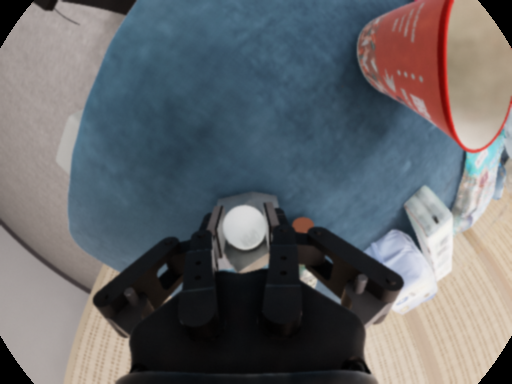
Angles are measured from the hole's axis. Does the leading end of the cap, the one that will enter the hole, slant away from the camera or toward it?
away
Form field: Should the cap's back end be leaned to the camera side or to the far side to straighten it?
The back end should be leaned 23.6° to the far side.
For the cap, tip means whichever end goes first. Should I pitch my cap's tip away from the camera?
No.
